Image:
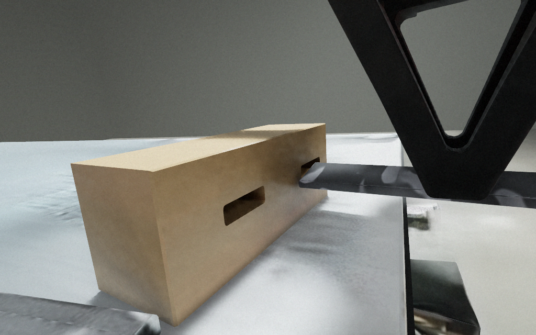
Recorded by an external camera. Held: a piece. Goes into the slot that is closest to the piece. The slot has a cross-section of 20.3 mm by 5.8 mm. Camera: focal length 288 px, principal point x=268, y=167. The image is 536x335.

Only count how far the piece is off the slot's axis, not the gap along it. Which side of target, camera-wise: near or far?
Near.
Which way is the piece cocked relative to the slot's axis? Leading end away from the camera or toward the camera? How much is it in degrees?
1° toward
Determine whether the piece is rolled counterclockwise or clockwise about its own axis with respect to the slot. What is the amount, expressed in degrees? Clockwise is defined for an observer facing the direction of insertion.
11° counterclockwise
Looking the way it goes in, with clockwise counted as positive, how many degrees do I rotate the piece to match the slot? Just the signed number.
+11
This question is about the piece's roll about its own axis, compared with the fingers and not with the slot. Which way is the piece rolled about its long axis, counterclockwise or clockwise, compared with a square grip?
Counterclockwise
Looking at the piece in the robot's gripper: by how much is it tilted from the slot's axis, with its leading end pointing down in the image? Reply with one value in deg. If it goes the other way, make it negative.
0
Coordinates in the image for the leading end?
x=307, y=174
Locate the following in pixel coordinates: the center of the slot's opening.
x=311, y=167
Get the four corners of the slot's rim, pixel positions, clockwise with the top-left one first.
x=300, y=166, x=319, y=156, x=320, y=168, x=301, y=180
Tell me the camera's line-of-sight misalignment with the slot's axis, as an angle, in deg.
67
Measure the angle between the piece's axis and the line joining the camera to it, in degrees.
67
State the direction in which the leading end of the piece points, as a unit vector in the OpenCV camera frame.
[-0.86, -0.05, 0.51]
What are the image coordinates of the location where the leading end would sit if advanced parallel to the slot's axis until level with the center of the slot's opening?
x=305, y=174
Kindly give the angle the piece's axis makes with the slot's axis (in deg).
1
